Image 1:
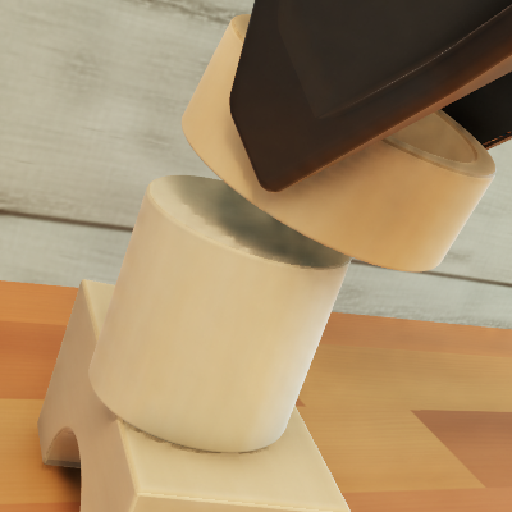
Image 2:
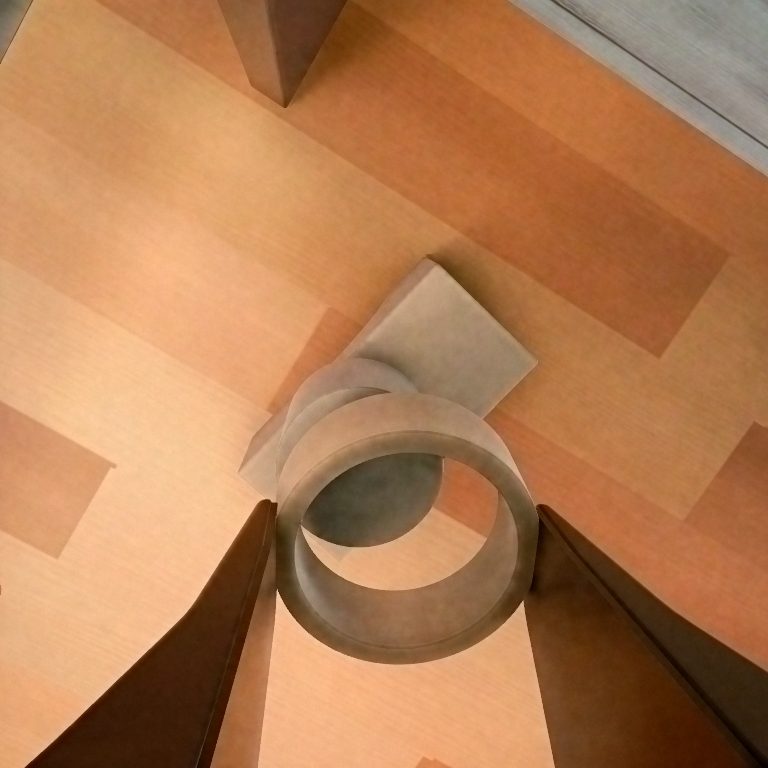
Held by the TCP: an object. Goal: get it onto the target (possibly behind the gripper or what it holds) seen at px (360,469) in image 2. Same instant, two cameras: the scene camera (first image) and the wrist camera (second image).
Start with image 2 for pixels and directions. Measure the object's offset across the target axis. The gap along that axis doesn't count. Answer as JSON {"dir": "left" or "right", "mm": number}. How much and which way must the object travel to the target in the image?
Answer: {"dir": "left", "mm": 5.7}
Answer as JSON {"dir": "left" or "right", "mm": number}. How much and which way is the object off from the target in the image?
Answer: {"dir": "right", "mm": 5.7}
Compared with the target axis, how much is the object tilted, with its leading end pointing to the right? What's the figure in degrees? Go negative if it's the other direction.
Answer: 0
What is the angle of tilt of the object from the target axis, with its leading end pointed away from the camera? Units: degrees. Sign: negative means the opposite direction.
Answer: -9
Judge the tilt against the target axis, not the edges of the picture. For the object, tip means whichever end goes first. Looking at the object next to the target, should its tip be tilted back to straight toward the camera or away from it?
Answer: Its tip should be tilted back away from the camera.
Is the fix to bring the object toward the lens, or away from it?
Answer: Toward the lens, 5.0 mm.
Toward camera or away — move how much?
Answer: 5.0 mm toward the camera.
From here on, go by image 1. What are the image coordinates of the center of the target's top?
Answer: [252, 218]
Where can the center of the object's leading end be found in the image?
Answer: [315, 187]
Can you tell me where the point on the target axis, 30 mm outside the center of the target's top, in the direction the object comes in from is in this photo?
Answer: [328, 4]
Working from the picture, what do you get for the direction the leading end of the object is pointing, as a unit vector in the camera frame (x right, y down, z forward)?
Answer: [-0.50, 0.81, 0.32]
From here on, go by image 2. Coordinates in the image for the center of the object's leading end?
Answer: [398, 504]
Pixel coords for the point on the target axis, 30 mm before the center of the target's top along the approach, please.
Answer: [363, 536]
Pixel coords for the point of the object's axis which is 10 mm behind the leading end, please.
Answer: [404, 536]
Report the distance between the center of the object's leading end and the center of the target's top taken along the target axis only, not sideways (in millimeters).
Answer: 6.0
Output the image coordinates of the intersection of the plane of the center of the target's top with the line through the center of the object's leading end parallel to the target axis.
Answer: [396, 492]
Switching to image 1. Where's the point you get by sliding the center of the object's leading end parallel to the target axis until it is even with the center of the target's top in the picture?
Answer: [300, 226]
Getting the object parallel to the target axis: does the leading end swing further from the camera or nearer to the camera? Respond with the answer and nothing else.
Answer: nearer
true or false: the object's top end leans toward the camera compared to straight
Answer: true
